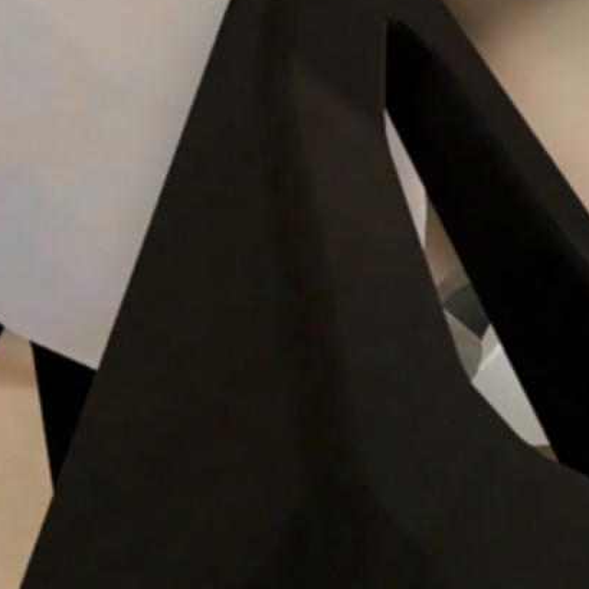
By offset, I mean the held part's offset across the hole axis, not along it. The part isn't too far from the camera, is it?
No, it isn't.
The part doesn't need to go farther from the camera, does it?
Yes, it does.
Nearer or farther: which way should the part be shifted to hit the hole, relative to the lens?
Farther
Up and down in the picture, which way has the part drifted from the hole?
Down
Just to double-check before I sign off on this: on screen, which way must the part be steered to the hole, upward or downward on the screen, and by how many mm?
Upward, 4 mm
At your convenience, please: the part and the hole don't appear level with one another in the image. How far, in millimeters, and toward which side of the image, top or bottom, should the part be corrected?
Toward the top, 4 mm
